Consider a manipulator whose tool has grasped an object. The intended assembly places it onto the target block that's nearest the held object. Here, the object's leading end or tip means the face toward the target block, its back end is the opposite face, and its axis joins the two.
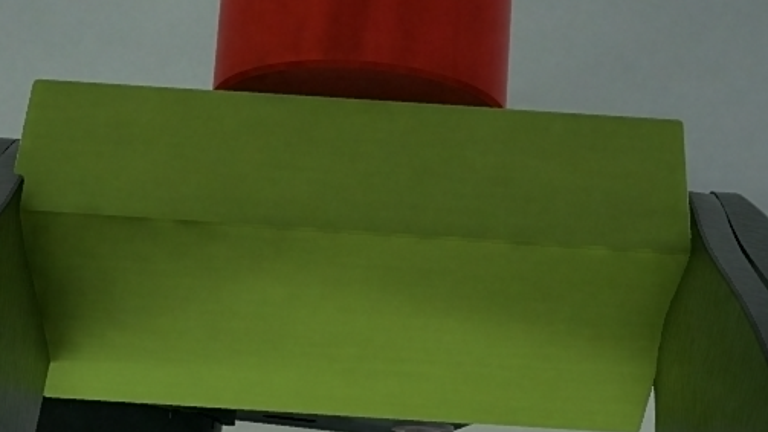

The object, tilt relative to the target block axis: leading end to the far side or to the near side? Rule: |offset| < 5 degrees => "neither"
Far side
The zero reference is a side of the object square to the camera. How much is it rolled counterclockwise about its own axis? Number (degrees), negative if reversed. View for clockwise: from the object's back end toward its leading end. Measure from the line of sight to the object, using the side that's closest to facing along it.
+1
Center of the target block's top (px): (358, 116)
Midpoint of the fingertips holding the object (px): (354, 166)
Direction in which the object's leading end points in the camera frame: [0.05, -0.81, 0.59]
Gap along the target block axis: 7.3 mm
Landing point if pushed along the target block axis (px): (360, 117)
